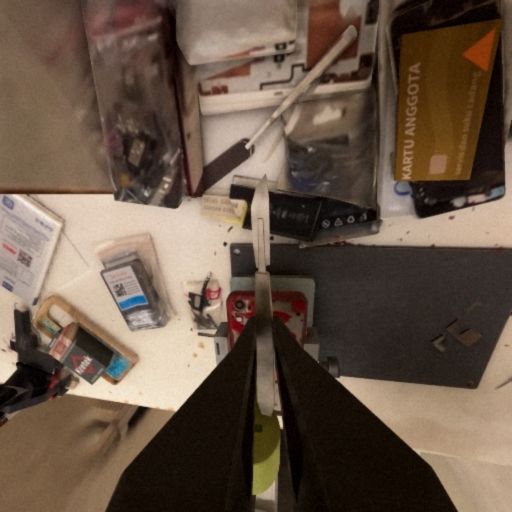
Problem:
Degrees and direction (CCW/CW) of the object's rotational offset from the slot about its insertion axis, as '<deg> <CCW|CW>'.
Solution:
9 CW

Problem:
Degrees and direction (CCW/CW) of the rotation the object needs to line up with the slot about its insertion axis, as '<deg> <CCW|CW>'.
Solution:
9 CCW

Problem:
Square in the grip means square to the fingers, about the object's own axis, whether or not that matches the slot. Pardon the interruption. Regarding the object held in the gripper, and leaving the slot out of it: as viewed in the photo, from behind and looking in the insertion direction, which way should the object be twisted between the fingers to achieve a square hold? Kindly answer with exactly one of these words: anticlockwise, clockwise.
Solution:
anticlockwise

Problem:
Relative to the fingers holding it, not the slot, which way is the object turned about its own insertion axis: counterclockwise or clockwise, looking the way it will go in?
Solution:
Clockwise

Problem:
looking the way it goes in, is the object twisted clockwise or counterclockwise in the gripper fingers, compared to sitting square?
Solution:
clockwise

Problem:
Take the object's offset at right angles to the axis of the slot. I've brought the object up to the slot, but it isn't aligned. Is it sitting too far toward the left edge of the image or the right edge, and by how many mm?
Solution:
The right edge, 9.5 mm

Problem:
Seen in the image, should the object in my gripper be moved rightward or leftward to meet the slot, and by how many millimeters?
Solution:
Leftward, 9.5 mm

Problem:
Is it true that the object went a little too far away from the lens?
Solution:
Yes
